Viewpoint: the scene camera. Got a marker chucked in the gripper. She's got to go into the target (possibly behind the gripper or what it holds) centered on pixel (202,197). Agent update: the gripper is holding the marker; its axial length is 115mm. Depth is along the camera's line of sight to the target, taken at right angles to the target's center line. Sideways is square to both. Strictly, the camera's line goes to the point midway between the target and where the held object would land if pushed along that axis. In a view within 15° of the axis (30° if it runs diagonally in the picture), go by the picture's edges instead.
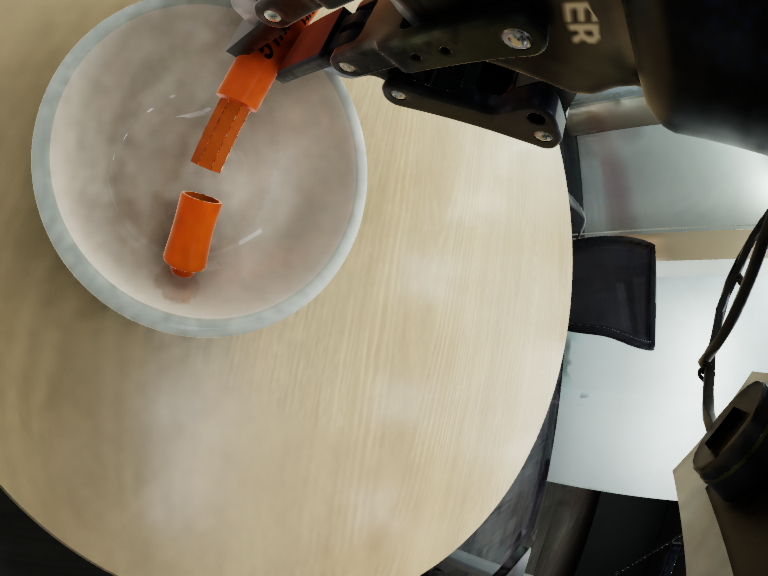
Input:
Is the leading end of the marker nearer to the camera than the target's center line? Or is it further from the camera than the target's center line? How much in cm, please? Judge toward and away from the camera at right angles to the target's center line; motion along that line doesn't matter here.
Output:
Can't tell exactly from this view: probably between 0.30 cm nearer and 0.80 cm further. I'd look again from closer, or from another side.

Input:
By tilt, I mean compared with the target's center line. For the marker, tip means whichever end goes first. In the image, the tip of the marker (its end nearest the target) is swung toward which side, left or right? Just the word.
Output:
left

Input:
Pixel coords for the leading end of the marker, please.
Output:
[205, 167]

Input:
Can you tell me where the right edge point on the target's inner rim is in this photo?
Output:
[219, 202]

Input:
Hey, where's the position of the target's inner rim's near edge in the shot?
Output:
[201, 200]

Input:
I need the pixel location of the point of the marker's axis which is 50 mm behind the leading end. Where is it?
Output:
[265, 52]

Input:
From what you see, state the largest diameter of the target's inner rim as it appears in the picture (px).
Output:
36 px

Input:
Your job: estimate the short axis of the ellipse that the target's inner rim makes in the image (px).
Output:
6 px

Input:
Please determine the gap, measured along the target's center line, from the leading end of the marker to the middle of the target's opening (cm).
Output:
1.17 cm

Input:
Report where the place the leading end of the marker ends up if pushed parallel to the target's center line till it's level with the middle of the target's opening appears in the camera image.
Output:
[196, 196]

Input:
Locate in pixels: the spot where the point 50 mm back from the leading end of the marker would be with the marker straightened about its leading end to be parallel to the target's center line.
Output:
[255, 47]
